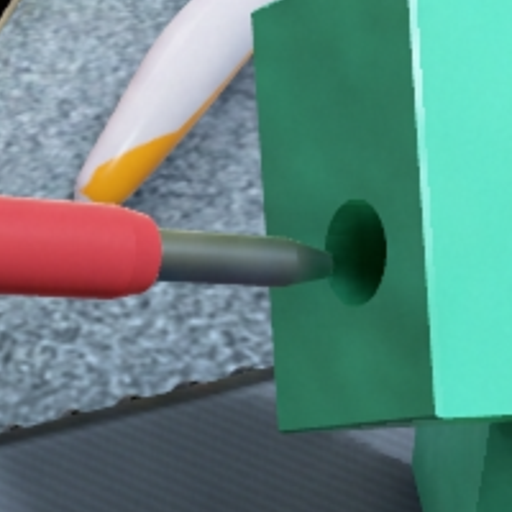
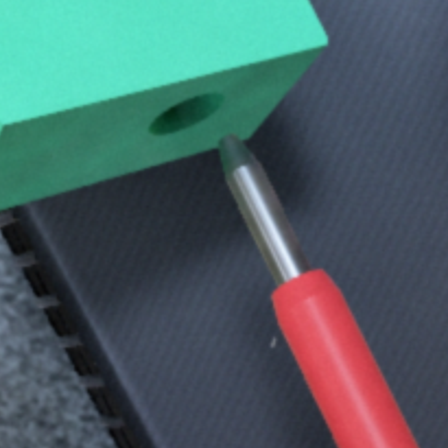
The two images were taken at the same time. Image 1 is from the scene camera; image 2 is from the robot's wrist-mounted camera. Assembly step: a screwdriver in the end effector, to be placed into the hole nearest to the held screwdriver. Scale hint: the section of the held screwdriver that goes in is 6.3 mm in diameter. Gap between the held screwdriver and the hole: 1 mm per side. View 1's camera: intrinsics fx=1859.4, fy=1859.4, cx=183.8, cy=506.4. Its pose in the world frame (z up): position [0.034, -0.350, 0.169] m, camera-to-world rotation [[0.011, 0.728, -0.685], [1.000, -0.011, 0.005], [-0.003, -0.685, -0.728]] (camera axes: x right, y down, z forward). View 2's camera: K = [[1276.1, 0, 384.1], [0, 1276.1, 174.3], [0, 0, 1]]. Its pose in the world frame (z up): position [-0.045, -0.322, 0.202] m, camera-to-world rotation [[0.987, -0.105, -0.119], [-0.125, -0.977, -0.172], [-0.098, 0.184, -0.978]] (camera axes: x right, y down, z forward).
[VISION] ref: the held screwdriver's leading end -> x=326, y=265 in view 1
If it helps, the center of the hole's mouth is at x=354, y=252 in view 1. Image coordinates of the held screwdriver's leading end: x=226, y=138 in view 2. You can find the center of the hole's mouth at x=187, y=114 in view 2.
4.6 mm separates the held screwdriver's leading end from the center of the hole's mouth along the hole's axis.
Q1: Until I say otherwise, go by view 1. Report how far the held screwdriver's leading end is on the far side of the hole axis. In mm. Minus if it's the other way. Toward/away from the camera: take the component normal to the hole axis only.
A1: -2.8
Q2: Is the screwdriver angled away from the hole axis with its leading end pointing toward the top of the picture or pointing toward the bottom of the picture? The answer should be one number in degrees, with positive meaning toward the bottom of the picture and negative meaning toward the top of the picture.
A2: 3
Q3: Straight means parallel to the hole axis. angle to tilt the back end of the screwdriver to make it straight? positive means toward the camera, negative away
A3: -4°
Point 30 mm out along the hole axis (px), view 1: x=2, y=252
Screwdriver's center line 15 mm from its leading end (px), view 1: x=159, y=255
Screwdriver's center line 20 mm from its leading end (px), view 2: x=313, y=315
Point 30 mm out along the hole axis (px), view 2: x=316, y=381
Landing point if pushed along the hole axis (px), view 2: x=207, y=98
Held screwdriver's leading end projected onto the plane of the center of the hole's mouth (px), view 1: x=376, y=265
